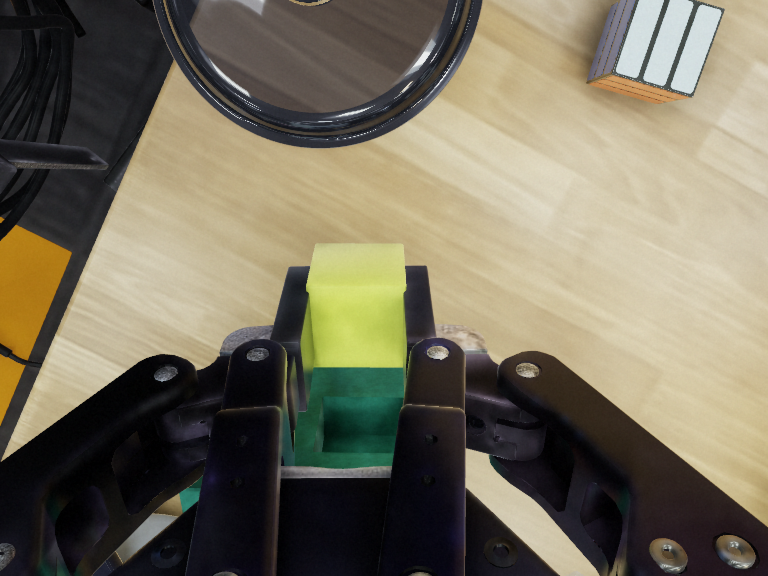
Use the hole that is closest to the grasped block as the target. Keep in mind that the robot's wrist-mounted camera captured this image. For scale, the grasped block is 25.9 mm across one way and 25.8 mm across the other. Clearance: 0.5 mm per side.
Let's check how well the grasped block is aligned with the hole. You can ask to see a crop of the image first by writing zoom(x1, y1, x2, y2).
zoom(250, 220, 560, 530)
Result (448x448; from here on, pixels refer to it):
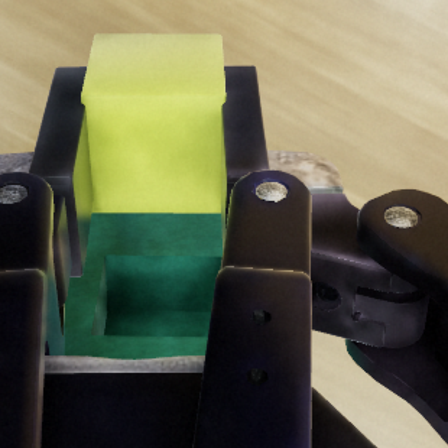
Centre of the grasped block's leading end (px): [158, 176]
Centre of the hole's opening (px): [161, 293]
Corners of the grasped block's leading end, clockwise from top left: [100, 142], [219, 142], [223, 214], [88, 214]
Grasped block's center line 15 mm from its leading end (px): [156, 113]
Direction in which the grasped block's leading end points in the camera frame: [0.00, 0.87, 0.49]

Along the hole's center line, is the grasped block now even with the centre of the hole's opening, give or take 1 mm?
No
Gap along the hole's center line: 2.60 cm
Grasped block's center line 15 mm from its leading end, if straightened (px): [157, 111]
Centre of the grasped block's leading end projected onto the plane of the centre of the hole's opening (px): [159, 279]

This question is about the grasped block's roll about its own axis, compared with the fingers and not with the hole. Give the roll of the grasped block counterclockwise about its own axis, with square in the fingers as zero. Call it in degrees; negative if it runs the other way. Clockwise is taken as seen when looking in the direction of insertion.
0

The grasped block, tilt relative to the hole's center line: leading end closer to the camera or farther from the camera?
Farther

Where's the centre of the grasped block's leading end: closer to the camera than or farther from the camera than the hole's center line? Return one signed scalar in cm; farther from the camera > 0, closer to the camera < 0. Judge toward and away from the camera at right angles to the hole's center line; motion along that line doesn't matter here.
0.50
